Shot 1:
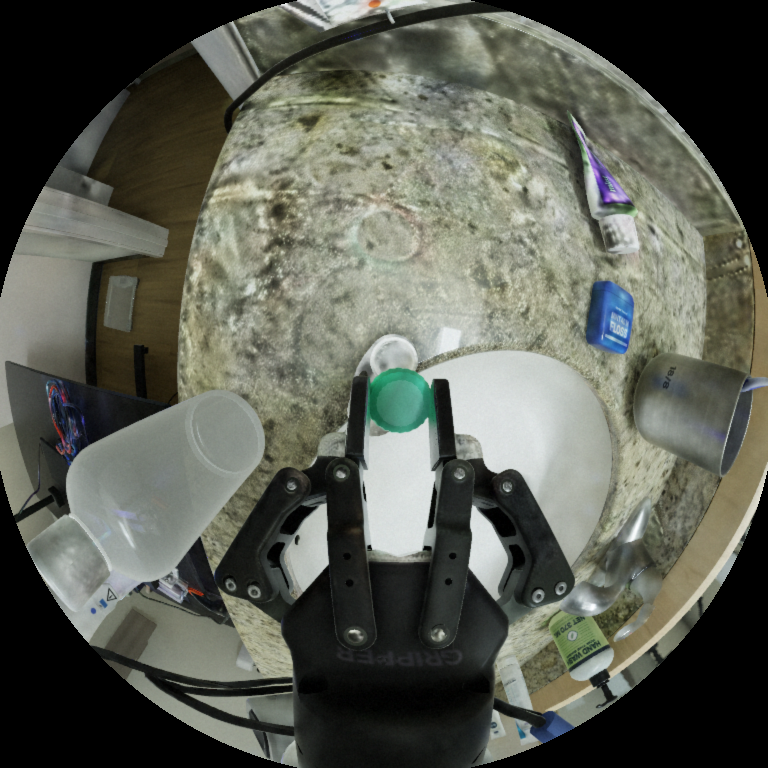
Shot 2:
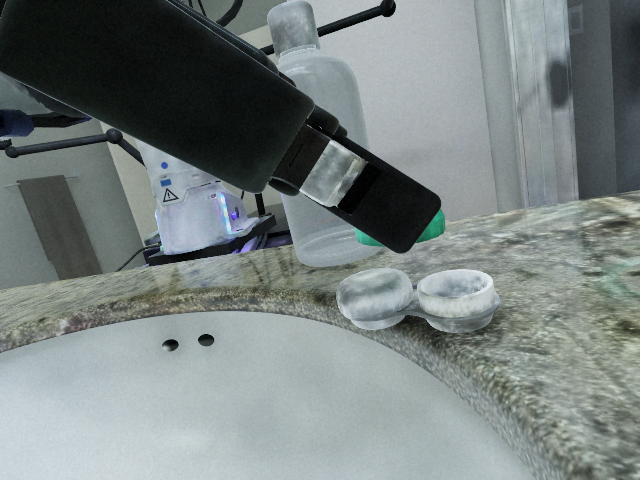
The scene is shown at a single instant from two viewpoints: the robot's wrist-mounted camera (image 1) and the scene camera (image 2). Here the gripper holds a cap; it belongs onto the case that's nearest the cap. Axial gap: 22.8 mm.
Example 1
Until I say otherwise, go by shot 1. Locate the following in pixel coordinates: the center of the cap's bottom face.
(398, 399)

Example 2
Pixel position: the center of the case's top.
(393, 360)

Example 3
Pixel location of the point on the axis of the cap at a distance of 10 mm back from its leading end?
(400, 403)

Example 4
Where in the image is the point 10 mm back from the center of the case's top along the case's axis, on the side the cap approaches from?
(394, 363)

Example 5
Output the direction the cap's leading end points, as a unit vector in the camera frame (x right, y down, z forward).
[0.00, -0.14, 0.99]

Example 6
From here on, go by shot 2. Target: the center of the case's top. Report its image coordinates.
(453, 282)

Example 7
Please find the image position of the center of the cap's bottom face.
(399, 234)

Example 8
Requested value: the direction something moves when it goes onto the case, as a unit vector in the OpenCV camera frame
[0.22, 0.95, 0.23]

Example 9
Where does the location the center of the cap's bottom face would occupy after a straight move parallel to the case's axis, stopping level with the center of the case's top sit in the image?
(410, 291)

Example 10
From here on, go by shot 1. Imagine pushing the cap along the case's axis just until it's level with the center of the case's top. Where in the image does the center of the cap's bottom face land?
(396, 389)

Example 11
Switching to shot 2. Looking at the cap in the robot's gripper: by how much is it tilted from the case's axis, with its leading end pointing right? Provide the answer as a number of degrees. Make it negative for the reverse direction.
-3

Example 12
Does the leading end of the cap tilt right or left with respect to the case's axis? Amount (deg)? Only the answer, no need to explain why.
3° left

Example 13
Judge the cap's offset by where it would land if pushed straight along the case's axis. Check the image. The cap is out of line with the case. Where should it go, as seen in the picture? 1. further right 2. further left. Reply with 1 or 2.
1

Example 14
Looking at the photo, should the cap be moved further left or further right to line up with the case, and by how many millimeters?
Further right, 16.1 mm
